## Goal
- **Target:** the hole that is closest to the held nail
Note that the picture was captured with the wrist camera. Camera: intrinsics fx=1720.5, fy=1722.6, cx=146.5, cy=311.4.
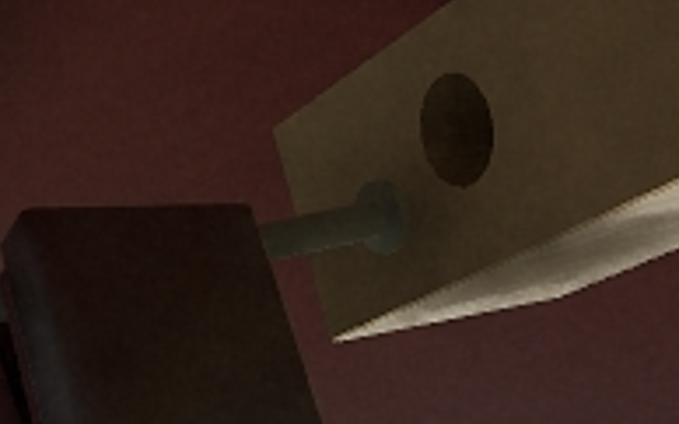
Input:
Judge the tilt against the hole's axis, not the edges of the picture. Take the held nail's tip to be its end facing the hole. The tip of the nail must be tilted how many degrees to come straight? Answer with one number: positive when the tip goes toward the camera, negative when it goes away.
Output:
+4°
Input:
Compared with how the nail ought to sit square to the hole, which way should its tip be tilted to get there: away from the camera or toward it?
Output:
Toward it
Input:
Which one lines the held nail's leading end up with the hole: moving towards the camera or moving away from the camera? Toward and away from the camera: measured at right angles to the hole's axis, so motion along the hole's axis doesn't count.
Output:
Towards
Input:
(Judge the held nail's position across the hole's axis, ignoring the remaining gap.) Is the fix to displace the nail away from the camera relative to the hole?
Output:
No
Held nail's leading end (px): (386, 216)
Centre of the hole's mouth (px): (455, 130)
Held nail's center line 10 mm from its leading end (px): (288, 237)
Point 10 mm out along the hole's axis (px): (351, 144)
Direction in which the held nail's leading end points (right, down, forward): [0.83, -0.19, 0.51]
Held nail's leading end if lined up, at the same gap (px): (418, 135)
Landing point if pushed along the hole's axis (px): (423, 210)
